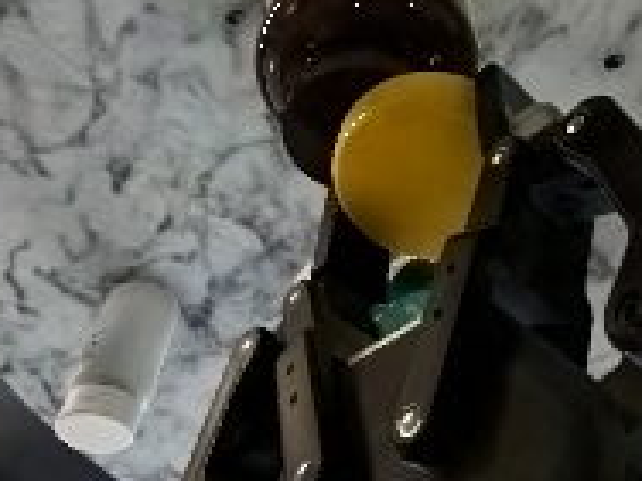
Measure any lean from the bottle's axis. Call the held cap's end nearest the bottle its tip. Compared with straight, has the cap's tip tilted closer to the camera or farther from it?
Farther from the camera.

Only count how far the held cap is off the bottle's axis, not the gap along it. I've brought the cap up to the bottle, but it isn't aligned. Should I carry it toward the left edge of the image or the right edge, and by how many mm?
The left edge, 21.8 mm

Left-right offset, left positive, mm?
-21.8 mm

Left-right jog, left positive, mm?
21.8 mm

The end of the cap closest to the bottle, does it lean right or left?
It leans right.

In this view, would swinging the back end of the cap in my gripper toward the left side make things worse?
Yes
